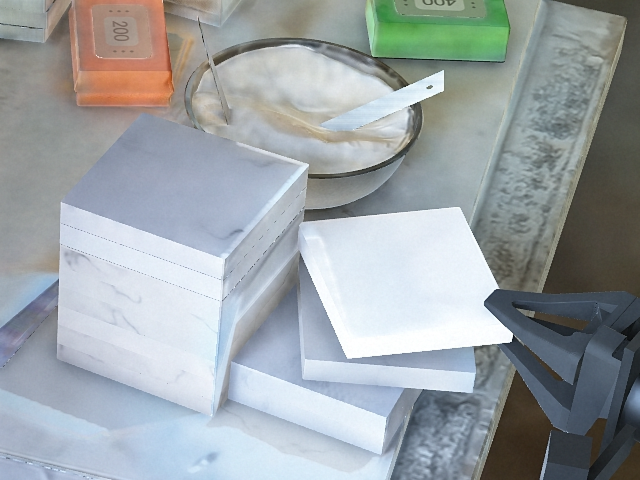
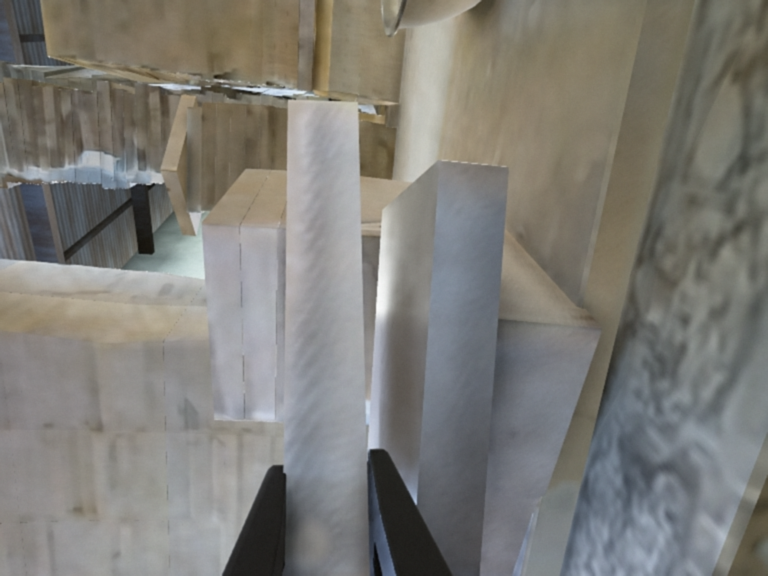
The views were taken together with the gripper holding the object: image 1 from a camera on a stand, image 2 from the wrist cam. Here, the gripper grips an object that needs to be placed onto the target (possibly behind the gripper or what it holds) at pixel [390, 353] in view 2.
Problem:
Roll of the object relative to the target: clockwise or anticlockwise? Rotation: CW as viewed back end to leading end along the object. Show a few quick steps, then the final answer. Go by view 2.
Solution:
Across its leading end, its midline runs from (345, 190) to (352, 543)
Matched to the target, that would run from (348, 176) to (349, 524)
So it's rolled about 15° anticlockwise
Answer: Anticlockwise

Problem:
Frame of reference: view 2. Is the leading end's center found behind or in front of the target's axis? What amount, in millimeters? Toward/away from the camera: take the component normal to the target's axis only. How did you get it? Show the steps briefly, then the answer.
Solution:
View 2: leading end at (348, 352), target at (390, 353)
View 1: leading end at (402, 291), target at (384, 309)
Let g be the gap along the axis, d the offset away from view 2's camera, and s the offset downward in view 2
s ≈ 0.3 mm
In view 2 it looks 12.1 mm out along the axis: 0.99 g + 0.14 d = 12.1
In view 1 it looks 8.4 mm across the axis (right is positive): -0.96 d + 0.28 s = 8.4
Solving: g = 13.4 mm, d = -8.7 mm
Answer: 8.7 mm in front

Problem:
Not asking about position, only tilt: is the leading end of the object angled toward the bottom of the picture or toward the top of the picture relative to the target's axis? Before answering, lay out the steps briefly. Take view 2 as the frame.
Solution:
Leading end at (348, 352)
10 mm back along its center line: (313, 353)
If it were straight, that would be at (313, 351)
The difference has a component of 2.3 px toward the bottom of the picture
At about 3.52 px/mm, that's 2.3 / 3.52 = 0.7 mm
Its back end leans asin(0.7 / 10) = 4° that way, so its leading end points toward the top of the picture
Answer: Up

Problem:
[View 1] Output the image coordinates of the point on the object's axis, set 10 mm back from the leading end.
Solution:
(404, 278)

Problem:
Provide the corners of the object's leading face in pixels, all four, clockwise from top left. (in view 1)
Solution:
(296, 241), (456, 224), (512, 341), (344, 362)

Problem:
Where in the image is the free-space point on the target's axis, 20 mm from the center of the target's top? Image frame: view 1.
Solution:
(388, 282)

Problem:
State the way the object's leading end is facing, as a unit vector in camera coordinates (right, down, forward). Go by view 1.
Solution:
[-0.10, 0.75, 0.66]

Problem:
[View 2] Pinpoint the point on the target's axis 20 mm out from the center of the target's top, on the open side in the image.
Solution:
(325, 350)

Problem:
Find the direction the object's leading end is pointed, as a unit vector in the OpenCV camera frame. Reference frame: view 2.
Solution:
[0.99, 0.00, 0.13]

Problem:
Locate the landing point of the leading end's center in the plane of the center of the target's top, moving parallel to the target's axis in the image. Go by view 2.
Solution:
(394, 354)

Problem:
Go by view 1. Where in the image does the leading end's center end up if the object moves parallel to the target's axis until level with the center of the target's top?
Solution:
(399, 309)
